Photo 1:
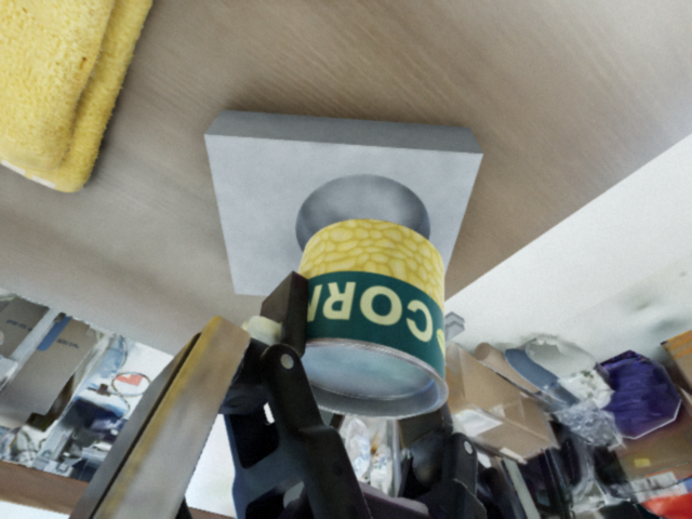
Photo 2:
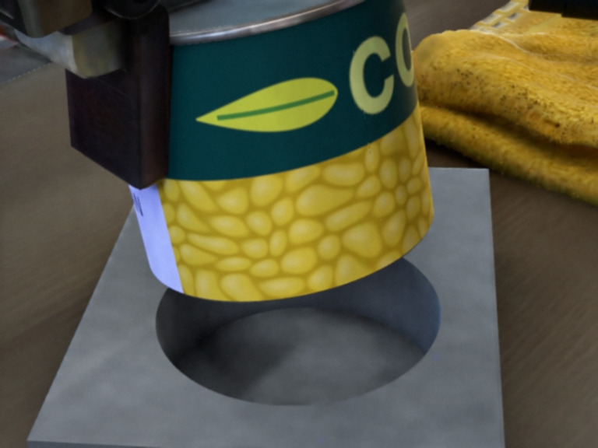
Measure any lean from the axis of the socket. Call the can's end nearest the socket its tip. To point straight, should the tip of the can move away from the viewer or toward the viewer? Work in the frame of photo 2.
away
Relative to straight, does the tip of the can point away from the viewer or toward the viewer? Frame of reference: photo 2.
toward
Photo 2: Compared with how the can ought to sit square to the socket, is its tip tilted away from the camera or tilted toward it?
Toward it
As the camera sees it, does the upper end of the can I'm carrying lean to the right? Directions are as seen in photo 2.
No
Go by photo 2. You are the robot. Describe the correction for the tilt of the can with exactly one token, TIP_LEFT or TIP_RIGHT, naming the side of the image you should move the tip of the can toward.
TIP_LEFT
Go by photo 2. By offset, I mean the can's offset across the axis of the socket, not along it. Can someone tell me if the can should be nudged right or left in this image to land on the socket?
It should be nudged right.
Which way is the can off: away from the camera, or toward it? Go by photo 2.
toward
